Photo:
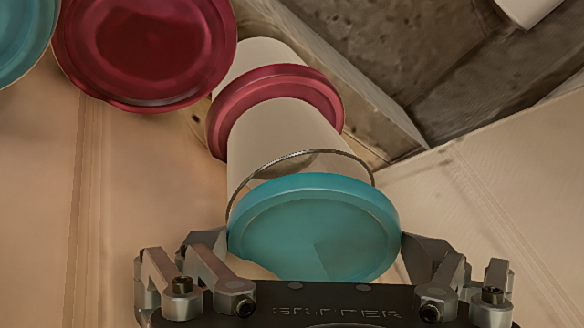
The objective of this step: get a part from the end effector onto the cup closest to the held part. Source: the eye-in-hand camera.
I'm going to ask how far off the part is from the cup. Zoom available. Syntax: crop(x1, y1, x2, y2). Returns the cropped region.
crop(160, 58, 430, 328)
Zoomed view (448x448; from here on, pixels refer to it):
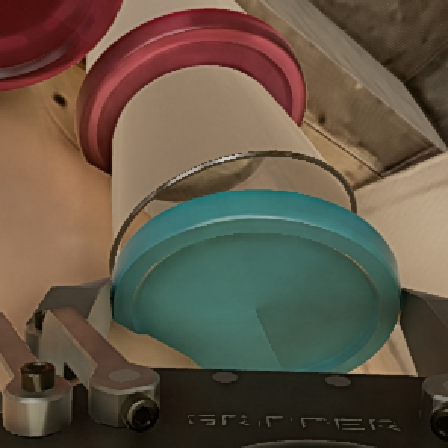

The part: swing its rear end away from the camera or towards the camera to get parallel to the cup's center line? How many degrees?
away, 6°

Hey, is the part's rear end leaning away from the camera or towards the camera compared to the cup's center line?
towards

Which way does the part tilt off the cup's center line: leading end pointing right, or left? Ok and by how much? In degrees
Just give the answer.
right, 15°

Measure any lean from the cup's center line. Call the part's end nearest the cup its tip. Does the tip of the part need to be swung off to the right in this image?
No.

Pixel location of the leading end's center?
[254, 291]

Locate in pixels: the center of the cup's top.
[237, 249]

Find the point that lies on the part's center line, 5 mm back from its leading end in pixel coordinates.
[255, 305]

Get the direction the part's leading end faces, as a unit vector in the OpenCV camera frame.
[0.01, -0.68, 0.73]

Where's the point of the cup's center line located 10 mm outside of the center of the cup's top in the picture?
[247, 275]

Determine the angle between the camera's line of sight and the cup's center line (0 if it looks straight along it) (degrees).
52°

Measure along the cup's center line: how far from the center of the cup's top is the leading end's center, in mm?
16.0 mm

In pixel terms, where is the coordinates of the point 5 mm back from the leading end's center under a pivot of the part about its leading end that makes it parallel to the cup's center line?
[260, 305]

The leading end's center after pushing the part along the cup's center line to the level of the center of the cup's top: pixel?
[239, 249]

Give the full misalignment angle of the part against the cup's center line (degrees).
16°
